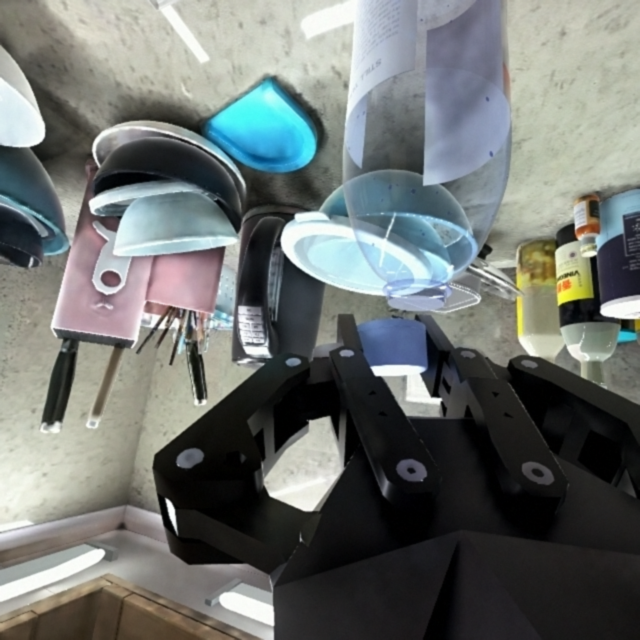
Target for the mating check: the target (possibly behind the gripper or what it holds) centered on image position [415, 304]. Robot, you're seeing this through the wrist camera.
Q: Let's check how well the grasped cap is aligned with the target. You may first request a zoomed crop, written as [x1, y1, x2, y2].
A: [300, 250, 470, 420]
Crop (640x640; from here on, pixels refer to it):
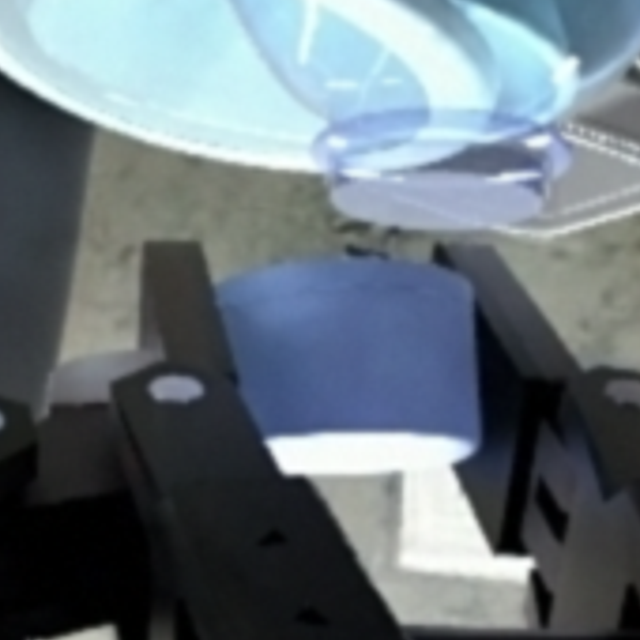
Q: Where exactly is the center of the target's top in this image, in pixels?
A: (434, 203)
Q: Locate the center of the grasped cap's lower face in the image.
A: (336, 295)
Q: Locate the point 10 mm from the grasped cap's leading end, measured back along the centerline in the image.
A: (340, 380)
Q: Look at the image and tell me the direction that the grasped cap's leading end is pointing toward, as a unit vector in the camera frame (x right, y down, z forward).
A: [0.00, -0.96, 0.29]
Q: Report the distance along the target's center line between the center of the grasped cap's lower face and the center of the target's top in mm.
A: 13.6 mm
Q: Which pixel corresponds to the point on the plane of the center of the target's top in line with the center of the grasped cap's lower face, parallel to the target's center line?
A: (342, 182)
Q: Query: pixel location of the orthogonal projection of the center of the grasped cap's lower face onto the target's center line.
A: (430, 313)
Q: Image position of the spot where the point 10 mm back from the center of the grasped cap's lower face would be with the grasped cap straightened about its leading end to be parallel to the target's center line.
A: (331, 381)
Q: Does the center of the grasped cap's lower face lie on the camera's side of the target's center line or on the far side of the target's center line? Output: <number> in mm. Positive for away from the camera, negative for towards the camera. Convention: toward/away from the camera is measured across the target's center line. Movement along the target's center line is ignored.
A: -7.2
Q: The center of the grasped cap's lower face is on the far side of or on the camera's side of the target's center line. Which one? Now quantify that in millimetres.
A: 7.2 mm to the camera's side
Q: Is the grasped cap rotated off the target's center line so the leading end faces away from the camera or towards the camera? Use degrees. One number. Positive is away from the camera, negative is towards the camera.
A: 3
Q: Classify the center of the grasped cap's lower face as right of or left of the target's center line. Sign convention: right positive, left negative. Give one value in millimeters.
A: -10.8
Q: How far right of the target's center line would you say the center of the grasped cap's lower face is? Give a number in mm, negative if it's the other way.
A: -10.8
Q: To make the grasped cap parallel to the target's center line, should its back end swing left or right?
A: left
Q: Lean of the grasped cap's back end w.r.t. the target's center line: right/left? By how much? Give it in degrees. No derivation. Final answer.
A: 6° right
